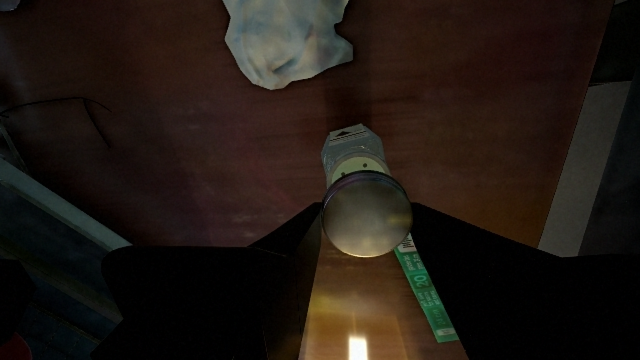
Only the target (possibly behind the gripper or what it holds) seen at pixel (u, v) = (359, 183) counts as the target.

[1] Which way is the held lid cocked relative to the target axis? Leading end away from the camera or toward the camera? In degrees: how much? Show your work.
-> Leading end at [363, 210]
10 mm back along its center line: [366, 220]
If it were straight, that would be at [366, 220]
The difference has a component of 0.1 px away from the camera
At about 1.85 px/mm, that's 0.1 / 1.85 = 0.1 mm
Its back end leans asin(0.1 / 10) = 1° that way, so its leading end points toward the camera
So: Toward, 1 degree
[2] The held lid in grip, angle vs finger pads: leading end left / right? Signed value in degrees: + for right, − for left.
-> 1
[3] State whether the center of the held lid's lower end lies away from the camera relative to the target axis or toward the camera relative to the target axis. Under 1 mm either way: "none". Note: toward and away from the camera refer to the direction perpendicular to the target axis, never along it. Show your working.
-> Leading end at [363, 210], target at [359, 183]
Gap along the axis ≈ 20.7 mm
Pushed straight on, it lands at [360, 194]
Its miss has a component of 10.5 px away from the camera
Scale that way ≈ 1.52 px/mm
Offset = 10.5 / 1.52 = 6.9 mm
So: Away
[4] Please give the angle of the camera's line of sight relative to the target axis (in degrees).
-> 22 degrees
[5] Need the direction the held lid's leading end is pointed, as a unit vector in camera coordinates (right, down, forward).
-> [0.08, -0.35, 0.93]
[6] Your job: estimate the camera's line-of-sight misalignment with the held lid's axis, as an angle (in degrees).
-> 30 degrees
